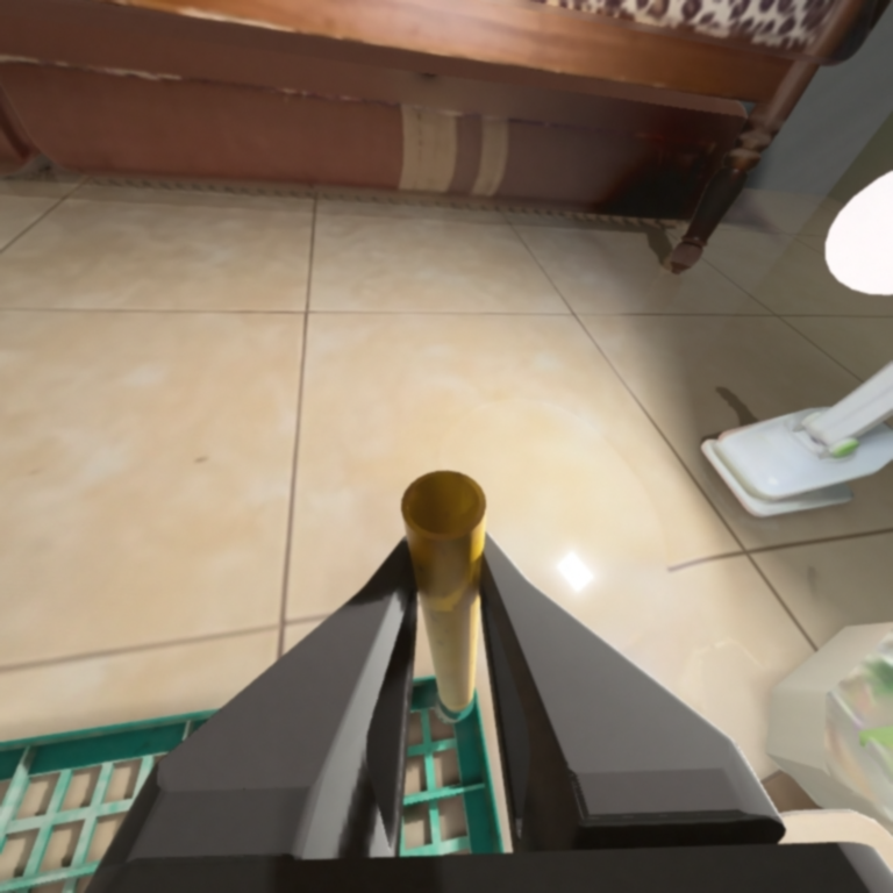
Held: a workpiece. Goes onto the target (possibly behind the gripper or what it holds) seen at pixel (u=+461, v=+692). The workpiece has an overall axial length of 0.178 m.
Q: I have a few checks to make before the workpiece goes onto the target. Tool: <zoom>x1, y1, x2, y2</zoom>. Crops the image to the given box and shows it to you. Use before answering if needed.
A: <zoom>390, 620, 510, 740</zoom>
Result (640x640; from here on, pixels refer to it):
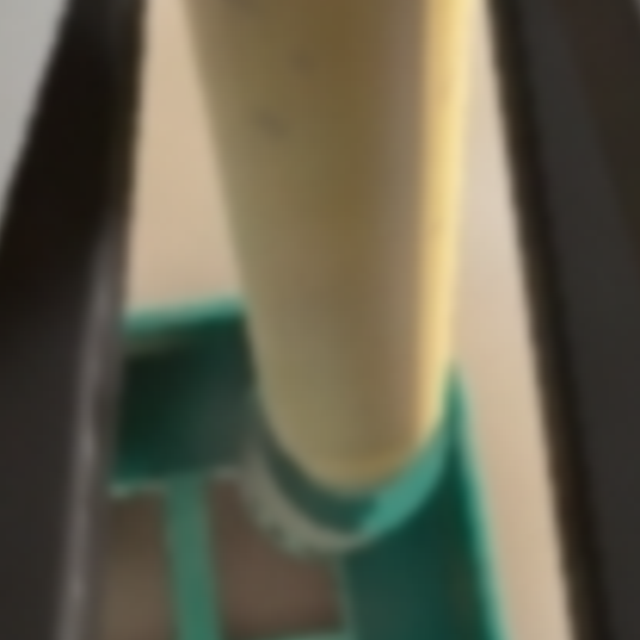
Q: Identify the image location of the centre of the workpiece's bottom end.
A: x=352, y=375
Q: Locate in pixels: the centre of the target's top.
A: x=380, y=387
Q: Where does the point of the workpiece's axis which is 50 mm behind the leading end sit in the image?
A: x=343, y=237
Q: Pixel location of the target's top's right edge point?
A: x=450, y=389
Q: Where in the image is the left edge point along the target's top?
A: x=310, y=386
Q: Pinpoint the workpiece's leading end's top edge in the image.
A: x=351, y=270
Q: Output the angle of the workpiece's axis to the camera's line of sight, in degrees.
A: 11.7 degrees
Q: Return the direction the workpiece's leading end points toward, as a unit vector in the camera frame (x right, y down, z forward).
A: [0.03, 0.70, 0.71]
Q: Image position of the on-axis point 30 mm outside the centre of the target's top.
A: x=426, y=343
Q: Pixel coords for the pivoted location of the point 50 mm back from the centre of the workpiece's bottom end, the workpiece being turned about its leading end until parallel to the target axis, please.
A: x=433, y=289
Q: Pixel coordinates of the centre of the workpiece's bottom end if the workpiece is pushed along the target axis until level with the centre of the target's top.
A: x=340, y=387
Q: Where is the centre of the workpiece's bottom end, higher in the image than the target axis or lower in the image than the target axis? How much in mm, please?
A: Lower, 0.1 mm
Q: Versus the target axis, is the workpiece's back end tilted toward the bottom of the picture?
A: No
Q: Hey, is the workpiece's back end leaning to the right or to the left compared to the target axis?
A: Left
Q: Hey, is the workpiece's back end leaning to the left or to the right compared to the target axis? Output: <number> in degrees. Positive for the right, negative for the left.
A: -8.9
